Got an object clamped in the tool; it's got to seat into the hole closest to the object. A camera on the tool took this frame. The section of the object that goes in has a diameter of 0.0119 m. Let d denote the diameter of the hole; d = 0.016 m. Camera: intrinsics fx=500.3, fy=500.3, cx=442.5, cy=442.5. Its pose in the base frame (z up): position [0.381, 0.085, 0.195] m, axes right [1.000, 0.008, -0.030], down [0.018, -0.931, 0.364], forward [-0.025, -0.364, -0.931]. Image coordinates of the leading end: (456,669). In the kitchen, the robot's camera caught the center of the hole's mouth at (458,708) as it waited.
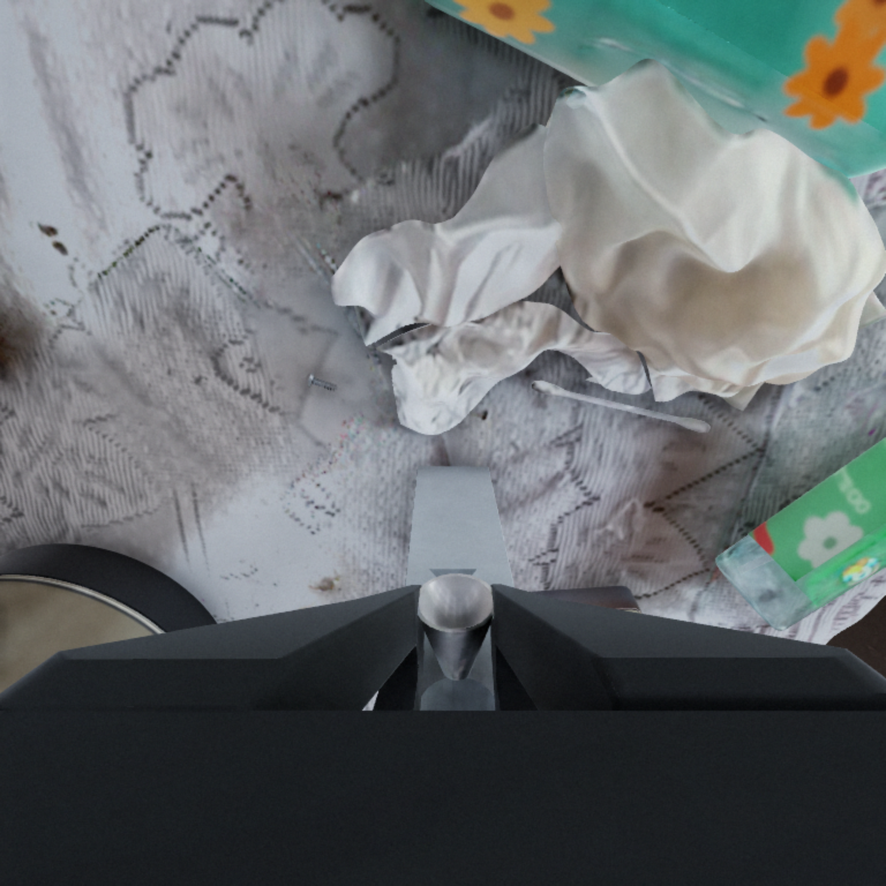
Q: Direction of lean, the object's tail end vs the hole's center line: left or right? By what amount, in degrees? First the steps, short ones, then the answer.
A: Leading end at (456,669)
10 mm back along its center line: (456,634)
If it were straight, that would be at (457,631)
The difference has a component of 0.5 px left
At about 5.01 px/mm, that's 0.5 / 5.01 = 0.1 mm
Its tail end leans asin(0.1 / 10) = 1° that way, so its leading end points right
Answer: Left, 1°

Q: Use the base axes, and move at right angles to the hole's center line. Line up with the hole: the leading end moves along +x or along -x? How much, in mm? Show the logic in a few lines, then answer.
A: Move right ≈ 0.6 mm, along [1.00, 0.00, 0.02]
Move farther from the camera ≈ -5.4 mm, along [0.02, 0.00, -1.00]
x: 0.6 × 1.0 + -5.4 × 0.02 = 0.5 mm
Answer: +x, 0.5 mm

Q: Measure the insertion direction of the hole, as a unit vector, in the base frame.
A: [0.00, -1.00, 0.00]

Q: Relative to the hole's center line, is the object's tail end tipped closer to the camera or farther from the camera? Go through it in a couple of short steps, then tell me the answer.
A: Leading end at (456,669)
10 mm back along its center line: (456,634)
If it were straight, that would be at (457,631)
The difference has a component of 2.4 px closer to the camera
At about 3.59 px/mm, that's 2.4 / 3.59 = 0.7 mm
Its tail end leans asin(0.7 / 10) = 4° that way, so its leading end points farther from the camera
Answer: Closer

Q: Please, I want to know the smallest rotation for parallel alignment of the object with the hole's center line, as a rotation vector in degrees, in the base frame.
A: [-4, 0, -1]

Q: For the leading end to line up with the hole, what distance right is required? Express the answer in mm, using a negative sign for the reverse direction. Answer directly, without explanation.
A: +0.6

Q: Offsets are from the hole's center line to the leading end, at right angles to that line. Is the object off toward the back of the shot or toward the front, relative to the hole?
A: Toward the back
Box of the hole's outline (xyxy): [418, 676, 498, 745]
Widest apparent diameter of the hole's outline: 81 px
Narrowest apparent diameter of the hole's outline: 69 px
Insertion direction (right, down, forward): [-0.01, 0.93, 0.36]
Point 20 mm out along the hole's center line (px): (460,629)
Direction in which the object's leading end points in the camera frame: [0.01, 0.91, 0.43]
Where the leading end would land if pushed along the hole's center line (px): (456,686)
